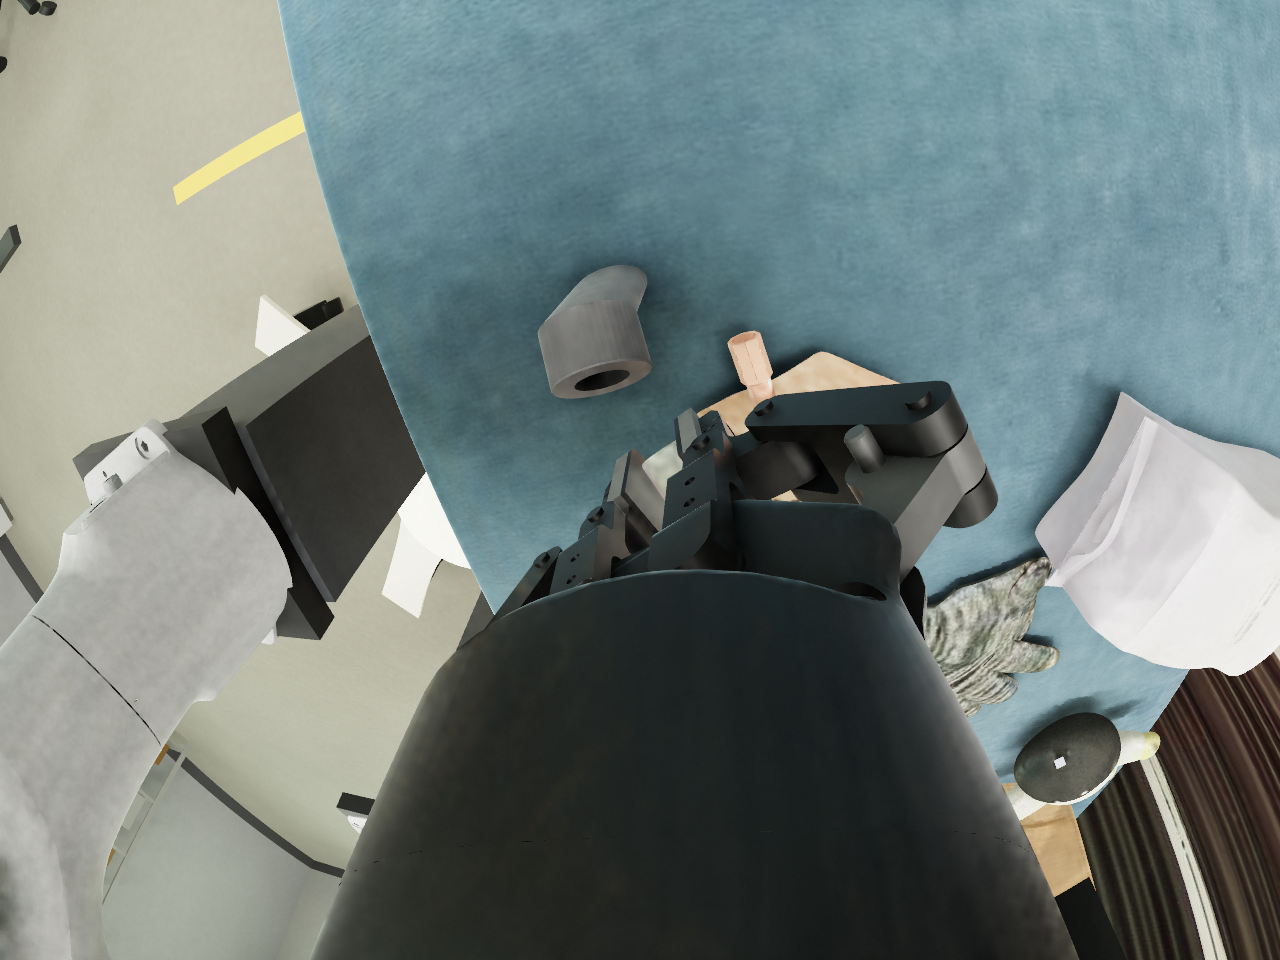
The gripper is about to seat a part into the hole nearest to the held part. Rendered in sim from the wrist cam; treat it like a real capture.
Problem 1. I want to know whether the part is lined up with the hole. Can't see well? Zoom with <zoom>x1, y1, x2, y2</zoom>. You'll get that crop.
<zoom>550, 330, 760, 540</zoom>
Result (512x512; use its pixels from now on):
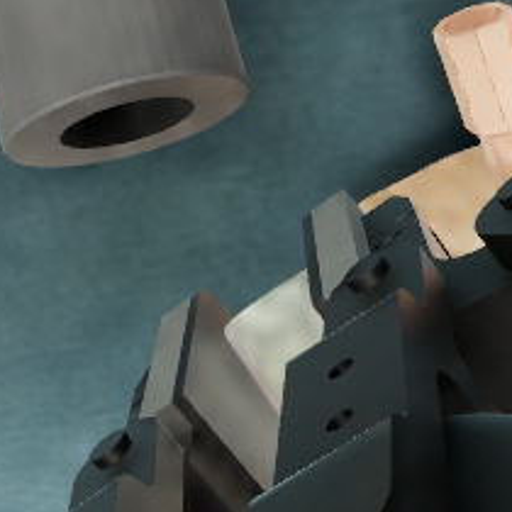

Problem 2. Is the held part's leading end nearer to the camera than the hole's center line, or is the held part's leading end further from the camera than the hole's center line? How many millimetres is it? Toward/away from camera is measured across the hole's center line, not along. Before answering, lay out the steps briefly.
Leading end at [275, 292], hole at [127, 123]
Gap along the axis ≈ 26.1 mm
Pushed straight in, it lands at [224, 109]
Its miss has a component of 11.4 px further from the camera
Scale that way ≈ 2.05 px/mm
Offset = 11.4 / 2.05 = 5.6 mm
=> Further, 5.6 mm

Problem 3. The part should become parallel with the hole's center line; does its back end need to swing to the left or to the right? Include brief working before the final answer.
Leading end at [275, 292]
10 mm back along its center line: [317, 355]
If it were straight, that would be at [295, 365]
The difference has a component of 24.2 px to the right
At about 7.58 px/mm, that's 24.2 / 7.58 = 3.2 mm
Its back end leans asin(3.2 / 10) = 19° that way, so its leading end points to the left
=> Left

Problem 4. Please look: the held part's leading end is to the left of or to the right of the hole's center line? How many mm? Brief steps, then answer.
Leading end at [275, 292], hole at [127, 123]
Gap along the axis ≈ 26.1 mm
Pushed straight in, it lands at [224, 109]
Its miss has a component of 97.9 px to the right
Scale that way ≈ 7.49 px/mm
Offset = 97.9 / 7.49 = 13.1 mm
=> Right, 13.1 mm

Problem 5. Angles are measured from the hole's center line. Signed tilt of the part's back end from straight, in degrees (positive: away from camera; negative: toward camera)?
+3°

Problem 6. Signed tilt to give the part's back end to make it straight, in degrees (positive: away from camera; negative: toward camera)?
-3°
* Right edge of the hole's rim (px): [195, 105]
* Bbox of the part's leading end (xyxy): [221, 255, 330, 329]
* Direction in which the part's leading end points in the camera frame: [-0.55, -0.83, 0.05]
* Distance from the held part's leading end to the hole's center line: 14.2 mm
